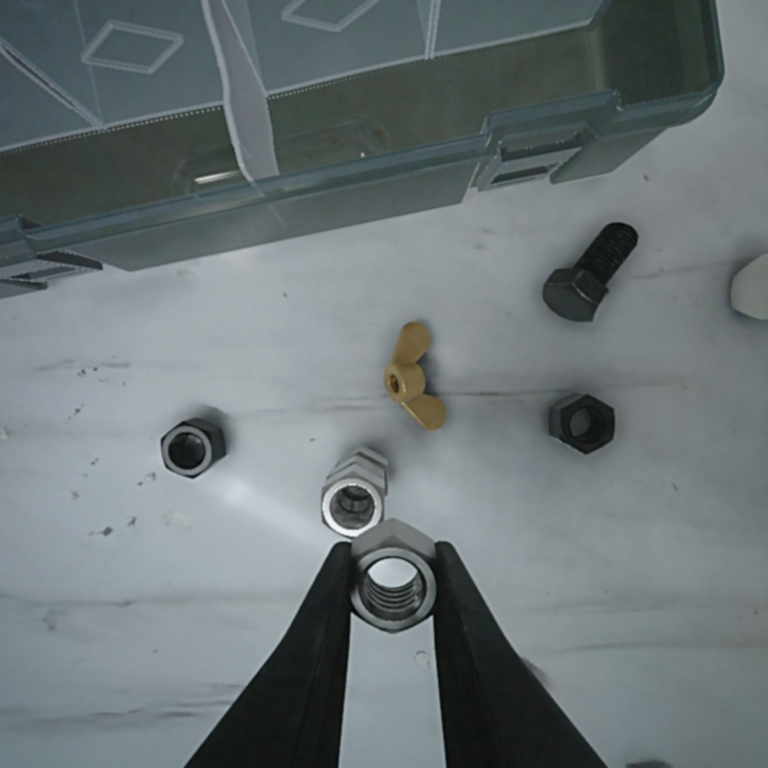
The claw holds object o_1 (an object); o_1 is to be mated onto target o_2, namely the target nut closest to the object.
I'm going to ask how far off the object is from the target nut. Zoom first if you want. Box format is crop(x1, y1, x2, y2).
crop(260, 400, 490, 630)
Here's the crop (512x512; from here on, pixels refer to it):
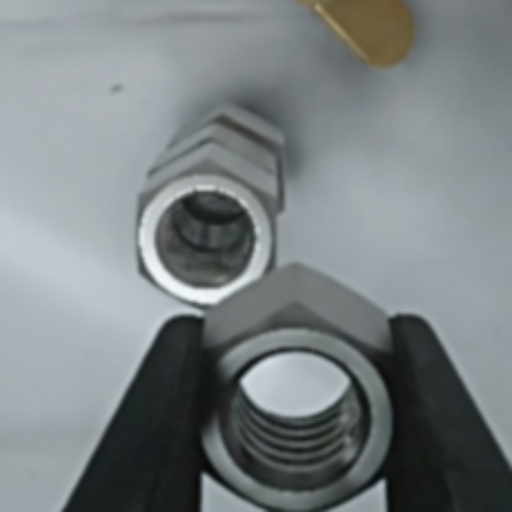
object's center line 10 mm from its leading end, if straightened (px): [295, 405]

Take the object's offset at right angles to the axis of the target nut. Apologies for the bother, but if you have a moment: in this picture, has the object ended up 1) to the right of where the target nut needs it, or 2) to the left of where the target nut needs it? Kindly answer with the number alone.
1
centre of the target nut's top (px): [204, 239]
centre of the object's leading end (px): [295, 357]
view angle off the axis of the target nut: 24 deg

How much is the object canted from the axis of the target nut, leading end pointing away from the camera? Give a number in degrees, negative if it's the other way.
-2
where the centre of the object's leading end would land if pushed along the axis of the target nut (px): [294, 253]
